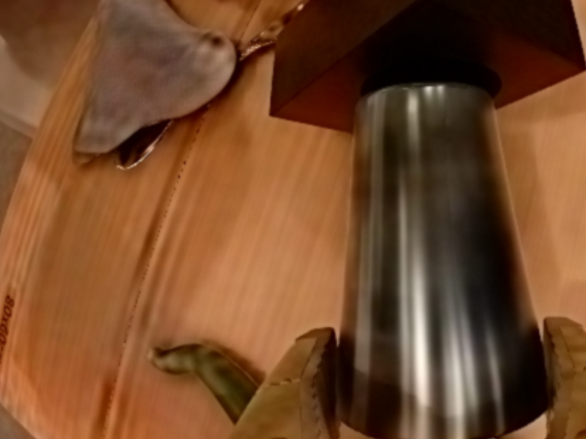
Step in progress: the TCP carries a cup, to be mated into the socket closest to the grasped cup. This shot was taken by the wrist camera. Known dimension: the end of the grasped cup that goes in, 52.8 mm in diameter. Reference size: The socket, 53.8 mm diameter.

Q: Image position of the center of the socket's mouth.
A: [431, 91]
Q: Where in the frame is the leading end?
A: [423, 99]
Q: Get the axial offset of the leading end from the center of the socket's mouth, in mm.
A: 7.1 mm
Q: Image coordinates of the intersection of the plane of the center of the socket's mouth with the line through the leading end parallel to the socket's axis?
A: [422, 81]
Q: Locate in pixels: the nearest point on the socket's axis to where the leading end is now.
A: [432, 109]
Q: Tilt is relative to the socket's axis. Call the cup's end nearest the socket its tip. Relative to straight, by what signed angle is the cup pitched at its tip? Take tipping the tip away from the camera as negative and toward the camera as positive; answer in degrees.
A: +7°
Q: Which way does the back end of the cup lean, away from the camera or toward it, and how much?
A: Away from the camera, 7 degrees.
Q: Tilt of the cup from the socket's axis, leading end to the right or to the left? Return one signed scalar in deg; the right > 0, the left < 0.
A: 0
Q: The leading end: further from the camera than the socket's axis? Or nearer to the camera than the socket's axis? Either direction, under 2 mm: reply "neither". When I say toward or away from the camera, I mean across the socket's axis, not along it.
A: nearer
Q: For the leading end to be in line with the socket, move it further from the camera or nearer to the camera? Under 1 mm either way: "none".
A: further
